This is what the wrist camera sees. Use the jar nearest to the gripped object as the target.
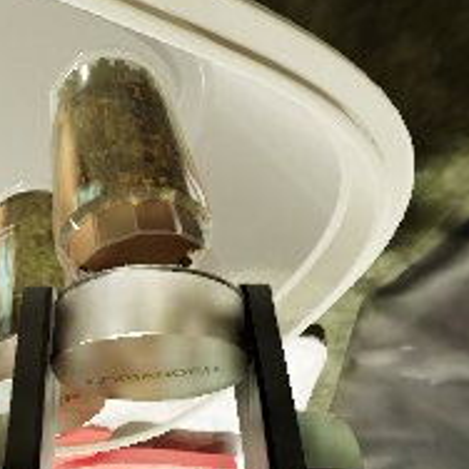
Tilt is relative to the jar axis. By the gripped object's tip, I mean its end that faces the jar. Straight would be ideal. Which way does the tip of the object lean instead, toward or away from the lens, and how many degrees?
Toward the lens, 7°
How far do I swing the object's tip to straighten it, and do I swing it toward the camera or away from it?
7°, away from the camera
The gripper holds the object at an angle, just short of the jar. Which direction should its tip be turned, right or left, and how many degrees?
Left, 8 degrees
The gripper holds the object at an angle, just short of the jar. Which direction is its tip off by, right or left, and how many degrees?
Right, 8 degrees
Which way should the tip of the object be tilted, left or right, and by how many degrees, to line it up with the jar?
Left, 8 degrees
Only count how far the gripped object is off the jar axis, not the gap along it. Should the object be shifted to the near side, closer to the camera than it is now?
Yes
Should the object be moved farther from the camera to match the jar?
No
